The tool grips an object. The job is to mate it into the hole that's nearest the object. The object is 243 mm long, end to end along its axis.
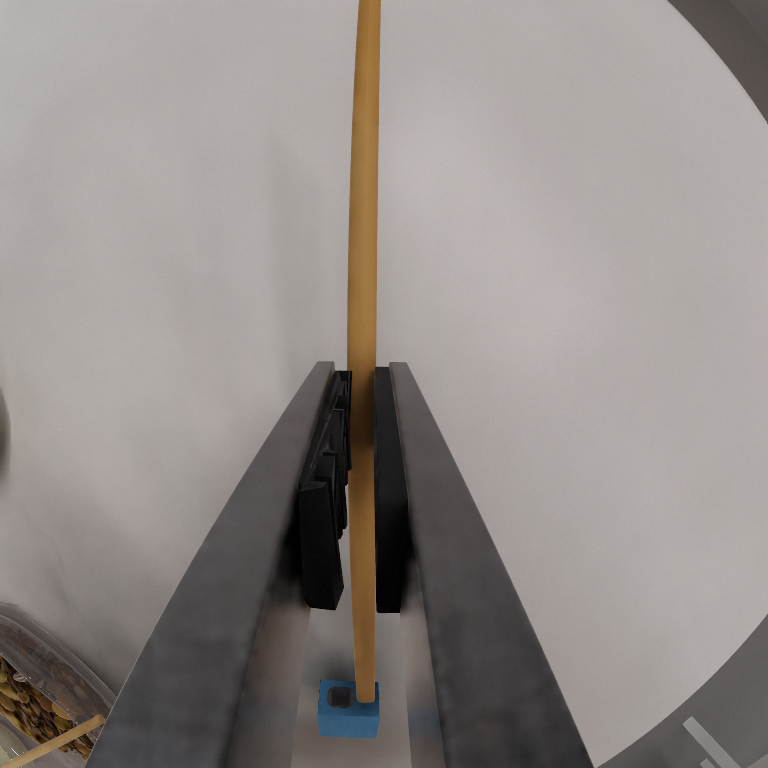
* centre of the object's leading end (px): x=365, y=696
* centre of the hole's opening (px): x=340, y=697
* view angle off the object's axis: 29 degrees
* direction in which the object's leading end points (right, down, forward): [-0.02, 0.96, 0.26]
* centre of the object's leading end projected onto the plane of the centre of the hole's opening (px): x=365, y=698
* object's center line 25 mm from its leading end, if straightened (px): x=369, y=666
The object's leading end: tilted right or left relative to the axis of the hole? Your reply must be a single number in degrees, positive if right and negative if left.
4
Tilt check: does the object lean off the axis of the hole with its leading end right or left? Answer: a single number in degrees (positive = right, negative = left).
4
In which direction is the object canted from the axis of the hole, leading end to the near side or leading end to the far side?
near side
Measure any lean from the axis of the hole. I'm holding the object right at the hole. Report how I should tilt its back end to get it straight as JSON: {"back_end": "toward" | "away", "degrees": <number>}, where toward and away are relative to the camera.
{"back_end": "toward", "degrees": 2}
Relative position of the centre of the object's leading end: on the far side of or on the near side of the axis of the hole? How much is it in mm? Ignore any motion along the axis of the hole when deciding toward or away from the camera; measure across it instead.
0 mm
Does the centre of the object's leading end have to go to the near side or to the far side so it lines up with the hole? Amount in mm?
0 mm
